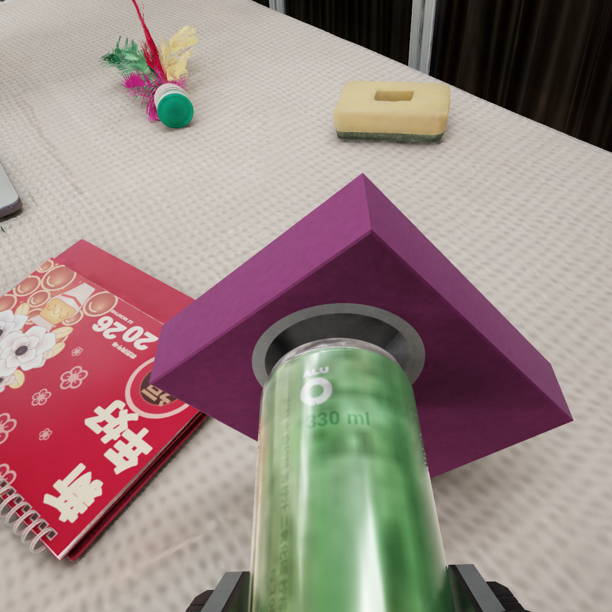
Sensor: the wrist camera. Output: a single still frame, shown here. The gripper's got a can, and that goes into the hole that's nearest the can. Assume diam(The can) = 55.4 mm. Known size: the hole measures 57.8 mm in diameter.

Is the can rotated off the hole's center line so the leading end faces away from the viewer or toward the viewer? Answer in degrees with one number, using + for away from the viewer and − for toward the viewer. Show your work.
If it were straight, the can would be seen about 53° from end-on
It's seen about 50° from end-on
Its back end leans 53 - 50 = 3° toward the viewer, so its leading end points away from the viewer
Answer: +3

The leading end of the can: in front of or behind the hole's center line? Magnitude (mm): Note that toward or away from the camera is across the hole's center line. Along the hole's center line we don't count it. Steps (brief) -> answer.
Leading end at [335, 383], hole at [338, 364]
Gap along the axis ≈ 12.4 mm
Pushed straight in, it lands at [334, 358]
Its miss has a component of 6.2 px toward the viewer
Scale that way ≈ 1.62 px/mm
Offset = 6.2 / 1.62 = 3.8 mm
Answer: 3.8 mm in front

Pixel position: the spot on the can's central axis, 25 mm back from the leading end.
[339, 440]

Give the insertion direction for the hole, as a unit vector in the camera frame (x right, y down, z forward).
[-0.01, -0.71, 0.71]

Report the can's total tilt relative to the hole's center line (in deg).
3
